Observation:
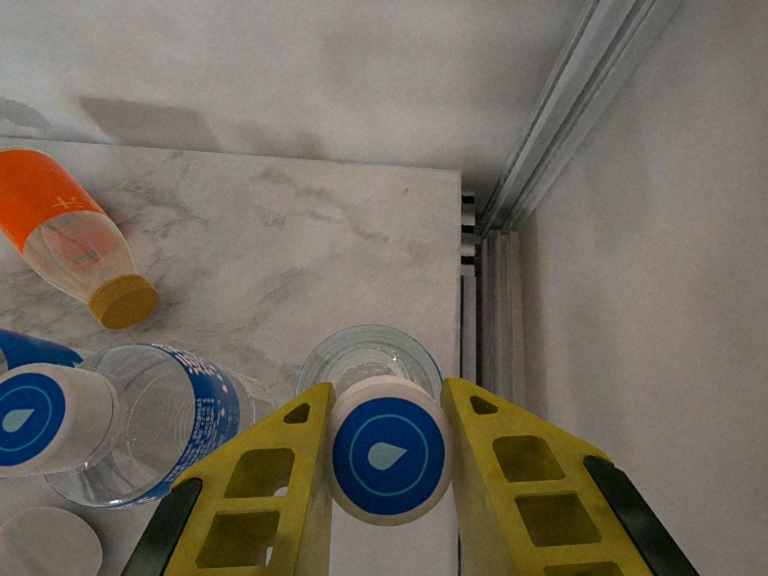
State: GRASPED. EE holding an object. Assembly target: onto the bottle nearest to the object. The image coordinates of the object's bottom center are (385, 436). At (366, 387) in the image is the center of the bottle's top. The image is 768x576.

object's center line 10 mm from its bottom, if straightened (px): (385, 438)
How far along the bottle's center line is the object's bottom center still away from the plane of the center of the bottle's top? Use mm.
Unclear when looking along the axis: about 1 to 14 mm. A look from the side would help.
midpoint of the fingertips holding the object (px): (383, 389)
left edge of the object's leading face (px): (324, 437)
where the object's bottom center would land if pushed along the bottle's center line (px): (384, 436)
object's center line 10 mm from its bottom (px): (387, 447)
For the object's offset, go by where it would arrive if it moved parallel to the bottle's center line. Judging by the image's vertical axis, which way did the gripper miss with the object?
Down
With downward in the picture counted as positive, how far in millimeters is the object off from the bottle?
+13.1 mm
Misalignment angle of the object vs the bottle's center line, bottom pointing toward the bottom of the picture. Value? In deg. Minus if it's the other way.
-12.1
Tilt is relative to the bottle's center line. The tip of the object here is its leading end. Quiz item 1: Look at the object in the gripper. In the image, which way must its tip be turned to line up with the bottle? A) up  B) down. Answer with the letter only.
B
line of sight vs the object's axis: 13.8°
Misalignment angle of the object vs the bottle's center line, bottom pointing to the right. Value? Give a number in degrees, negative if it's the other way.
-2.0
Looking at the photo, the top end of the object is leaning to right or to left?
right
